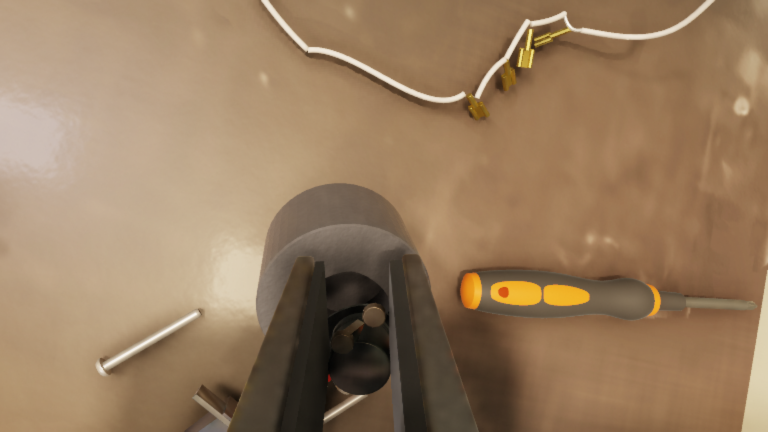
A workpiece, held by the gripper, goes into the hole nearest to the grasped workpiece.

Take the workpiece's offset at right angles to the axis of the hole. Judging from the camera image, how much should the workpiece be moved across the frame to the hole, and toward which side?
2.9 mm toward the left
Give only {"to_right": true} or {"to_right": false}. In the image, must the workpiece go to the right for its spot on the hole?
{"to_right": false}
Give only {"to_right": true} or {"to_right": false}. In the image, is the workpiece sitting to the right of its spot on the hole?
{"to_right": true}
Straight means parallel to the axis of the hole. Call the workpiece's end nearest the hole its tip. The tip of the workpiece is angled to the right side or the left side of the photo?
It is angled to the right side.
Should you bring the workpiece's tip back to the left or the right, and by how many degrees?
The left, 8°
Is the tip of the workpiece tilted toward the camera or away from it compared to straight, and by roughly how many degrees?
Away from the camera, 8°
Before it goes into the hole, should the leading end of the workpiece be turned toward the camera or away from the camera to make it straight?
toward
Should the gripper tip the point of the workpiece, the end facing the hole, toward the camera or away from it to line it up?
Toward the camera
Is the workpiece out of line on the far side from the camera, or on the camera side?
On the far side from the camera, 3.0 mm.
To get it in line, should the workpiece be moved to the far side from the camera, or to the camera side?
To the camera side, 3.0 mm.
